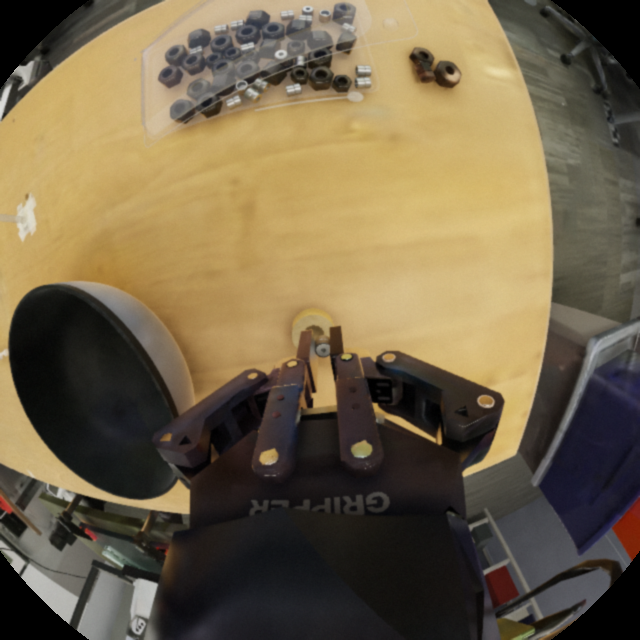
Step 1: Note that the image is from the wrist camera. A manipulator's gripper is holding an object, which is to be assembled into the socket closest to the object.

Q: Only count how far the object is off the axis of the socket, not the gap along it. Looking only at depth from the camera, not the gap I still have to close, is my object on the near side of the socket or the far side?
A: It's on the near side.
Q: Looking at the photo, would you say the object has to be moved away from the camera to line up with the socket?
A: Yes
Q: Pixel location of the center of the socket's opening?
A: [313, 335]
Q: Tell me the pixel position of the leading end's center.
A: [323, 342]
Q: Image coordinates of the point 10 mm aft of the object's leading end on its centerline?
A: [323, 350]
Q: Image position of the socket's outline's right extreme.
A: [324, 334]
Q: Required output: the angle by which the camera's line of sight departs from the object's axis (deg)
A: 27.3°
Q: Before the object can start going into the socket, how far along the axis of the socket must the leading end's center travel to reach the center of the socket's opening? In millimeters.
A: 22.8 mm
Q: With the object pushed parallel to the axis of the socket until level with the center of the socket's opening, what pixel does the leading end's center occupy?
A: [321, 329]
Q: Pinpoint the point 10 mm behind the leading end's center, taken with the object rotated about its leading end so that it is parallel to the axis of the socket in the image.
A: [324, 349]
